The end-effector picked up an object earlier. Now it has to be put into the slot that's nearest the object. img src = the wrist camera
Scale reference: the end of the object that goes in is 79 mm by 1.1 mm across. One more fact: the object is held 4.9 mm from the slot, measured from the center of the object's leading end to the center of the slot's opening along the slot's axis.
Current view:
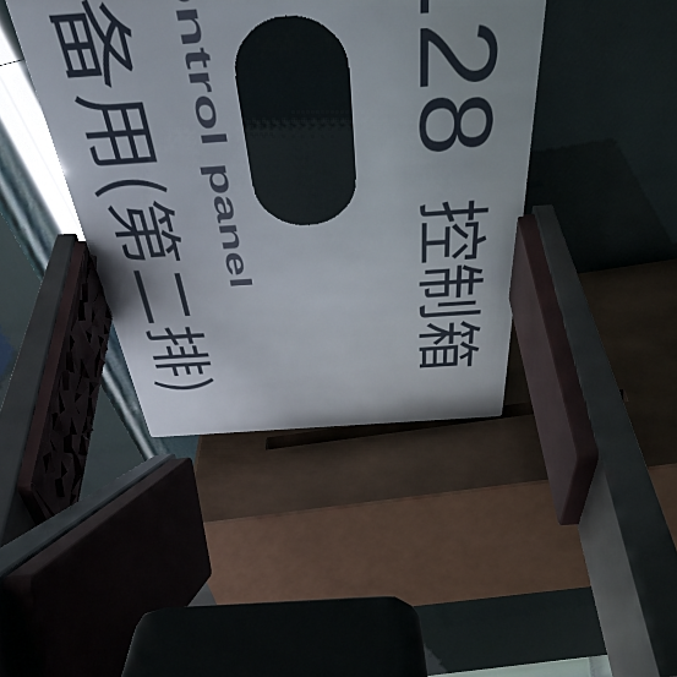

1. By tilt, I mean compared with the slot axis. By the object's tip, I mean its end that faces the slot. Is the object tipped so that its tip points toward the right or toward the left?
Its tip points toward the left.

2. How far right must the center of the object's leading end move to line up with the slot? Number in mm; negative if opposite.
+26.0

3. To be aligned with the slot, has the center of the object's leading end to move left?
No

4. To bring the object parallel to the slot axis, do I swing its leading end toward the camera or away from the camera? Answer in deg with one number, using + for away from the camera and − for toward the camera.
-6.9

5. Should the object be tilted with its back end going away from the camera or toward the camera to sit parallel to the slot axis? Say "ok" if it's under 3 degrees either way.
Away

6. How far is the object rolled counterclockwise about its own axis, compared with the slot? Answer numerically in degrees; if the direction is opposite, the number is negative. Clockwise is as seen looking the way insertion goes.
+0.7

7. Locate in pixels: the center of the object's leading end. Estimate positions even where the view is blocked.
(325, 426)

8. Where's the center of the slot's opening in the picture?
(441, 420)

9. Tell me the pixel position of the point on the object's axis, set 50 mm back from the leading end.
(306, 247)

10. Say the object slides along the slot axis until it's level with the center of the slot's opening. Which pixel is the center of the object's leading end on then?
(329, 441)
